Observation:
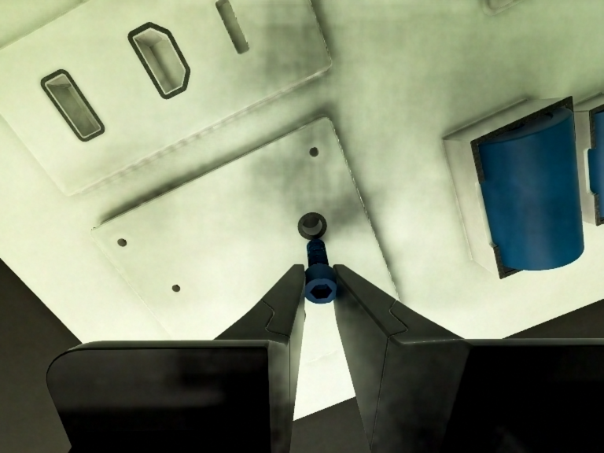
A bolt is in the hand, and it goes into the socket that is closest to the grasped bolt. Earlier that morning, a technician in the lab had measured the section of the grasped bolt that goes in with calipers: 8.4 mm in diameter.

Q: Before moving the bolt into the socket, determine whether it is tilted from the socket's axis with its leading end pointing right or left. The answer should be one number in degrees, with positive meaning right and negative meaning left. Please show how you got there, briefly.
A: Leading end at (315, 246)
20 mm back along its center line: (318, 275)
If it were straight, that would be at (322, 267)
The difference has a component of 5.4 px left
At about 2.62 px/mm, that's 5.4 / 2.62 = 2.1 mm
Its rear end leans asin(2.1 / 20) = 6° that way, so its leading end points right
Answer: +6
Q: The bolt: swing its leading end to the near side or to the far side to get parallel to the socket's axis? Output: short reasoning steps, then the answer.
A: If it were straight, the bolt would be seen about 25° from end-on
It's seen about 34° from end-on
Its rear end leans 34 - 25 = 9° to the far side, so its leading end points to the near side
Answer: Far side
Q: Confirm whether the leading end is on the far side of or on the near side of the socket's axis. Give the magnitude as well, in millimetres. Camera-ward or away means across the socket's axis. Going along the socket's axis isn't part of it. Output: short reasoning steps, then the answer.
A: Leading end at (315, 246), socket at (312, 226)
Gap along the axis ≈ 2.1 mm
Pushed straight in, it lands at (315, 244)
Its miss has a component of 17.7 px to the far side
Scale that way ≈ 2.06 px/mm
Offset = 17.7 / 2.06 = 8.6 mm
Answer: Far side, 8.6 mm
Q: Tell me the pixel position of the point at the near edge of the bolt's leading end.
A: (313, 238)
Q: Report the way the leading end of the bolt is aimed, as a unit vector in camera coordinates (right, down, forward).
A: [-0.02, -0.50, 0.87]
